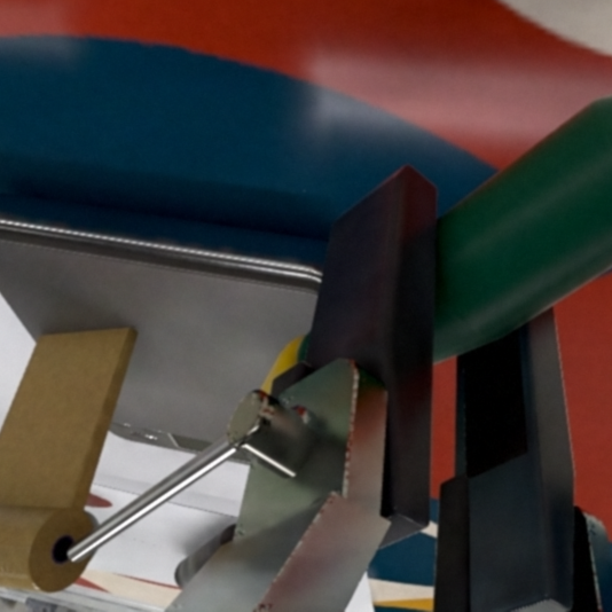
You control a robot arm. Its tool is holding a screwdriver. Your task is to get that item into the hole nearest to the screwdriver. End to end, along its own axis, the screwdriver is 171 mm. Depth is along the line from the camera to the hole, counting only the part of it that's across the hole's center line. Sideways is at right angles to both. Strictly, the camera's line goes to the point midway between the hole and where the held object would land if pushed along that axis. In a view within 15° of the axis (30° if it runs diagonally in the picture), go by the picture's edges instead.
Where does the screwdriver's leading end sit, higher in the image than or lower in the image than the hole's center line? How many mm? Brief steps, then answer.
Leading end at (74, 553), hole at (63, 549)
Gap along the axis ≈ 6.1 mm
Pushed straight in, it lands at (57, 552)
Its miss has a component of 3.1 px down in the image
Scale that way ≈ 4.9 px/mm
Offset = 3.1 / 4.9 = 0.6 mm
=> lower, 0.6 mm
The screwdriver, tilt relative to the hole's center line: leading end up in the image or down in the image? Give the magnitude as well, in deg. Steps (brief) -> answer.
Leading end at (74, 553)
50 mm back along its center line: (201, 465)
If it were straight, that would be at (242, 569)
The difference has a component of 97.9 px up in the image
At about 5.44 px/mm, that's 97.9 / 5.44 = 18.0 mm
Its rear end leans asin(18.0 / 50) = 21° that way, so its leading end points down in the image
=> down, 21 degrees
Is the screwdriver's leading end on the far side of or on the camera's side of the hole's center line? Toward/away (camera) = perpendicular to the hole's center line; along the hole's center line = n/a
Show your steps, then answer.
Leading end at (74, 553), hole at (63, 549)
Gap along the axis ≈ 6.1 mm
Pushed straight in, it lands at (57, 552)
Its miss has a component of 5.3 px towards the camera
Scale that way ≈ 3.47 px/mm
Offset = 5.3 / 3.47 = 1.5 mm
=> camera's side
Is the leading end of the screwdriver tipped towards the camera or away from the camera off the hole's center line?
away
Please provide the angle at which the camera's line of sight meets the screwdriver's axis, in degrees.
32 degrees
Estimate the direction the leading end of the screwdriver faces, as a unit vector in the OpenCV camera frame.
[-0.72, 0.57, 0.40]
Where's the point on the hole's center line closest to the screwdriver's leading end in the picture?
(80, 551)
